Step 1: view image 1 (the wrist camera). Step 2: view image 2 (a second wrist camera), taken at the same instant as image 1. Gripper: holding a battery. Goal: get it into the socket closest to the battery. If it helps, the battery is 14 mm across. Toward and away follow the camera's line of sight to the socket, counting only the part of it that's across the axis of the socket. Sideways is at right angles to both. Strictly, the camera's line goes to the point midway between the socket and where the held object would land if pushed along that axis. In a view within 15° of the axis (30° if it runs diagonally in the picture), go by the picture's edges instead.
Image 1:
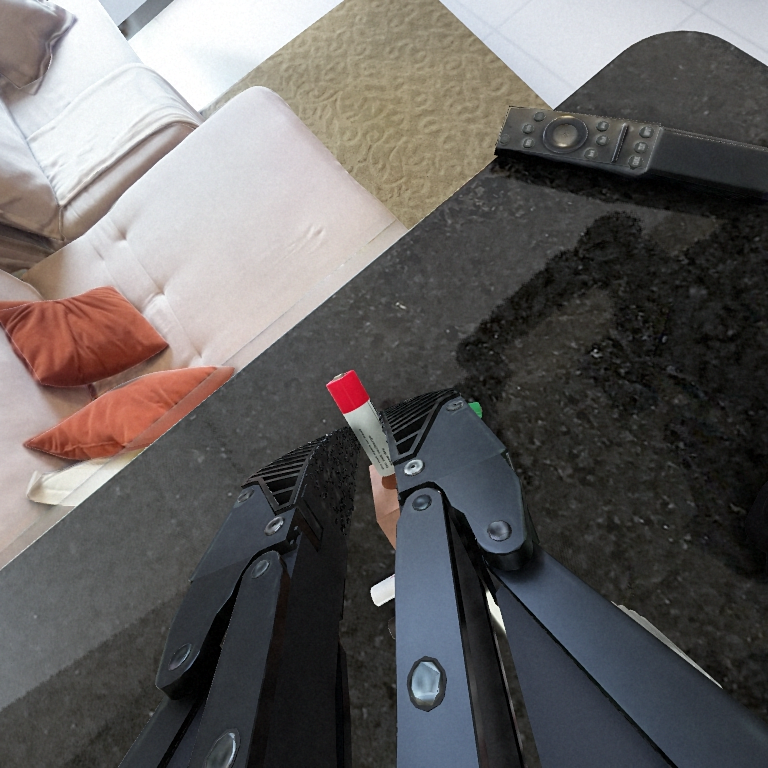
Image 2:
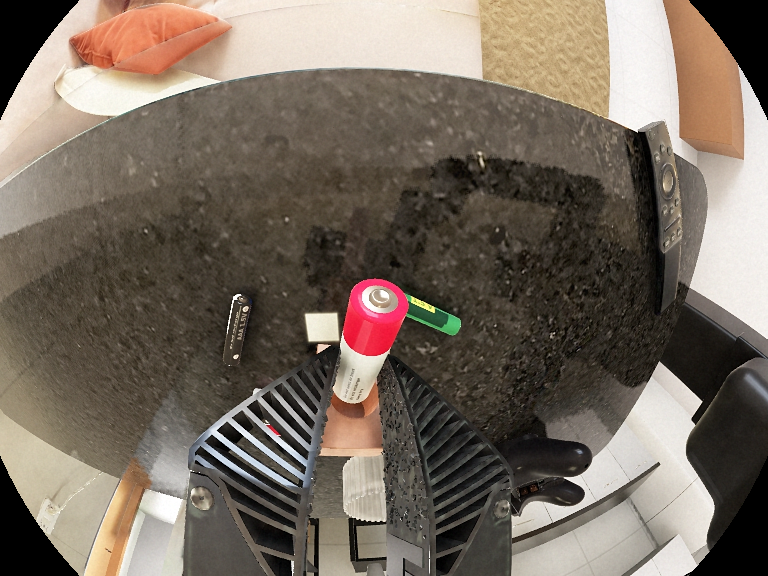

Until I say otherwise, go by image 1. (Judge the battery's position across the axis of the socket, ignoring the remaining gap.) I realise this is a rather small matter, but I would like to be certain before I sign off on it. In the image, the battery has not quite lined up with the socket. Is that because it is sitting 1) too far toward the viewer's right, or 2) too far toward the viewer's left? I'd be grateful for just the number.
2

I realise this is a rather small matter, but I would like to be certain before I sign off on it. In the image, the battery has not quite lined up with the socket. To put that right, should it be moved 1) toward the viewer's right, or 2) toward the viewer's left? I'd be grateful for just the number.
1

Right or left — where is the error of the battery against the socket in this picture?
Left

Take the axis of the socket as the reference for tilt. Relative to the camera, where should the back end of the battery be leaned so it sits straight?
Toward the camera

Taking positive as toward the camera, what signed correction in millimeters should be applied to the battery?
+2 mm
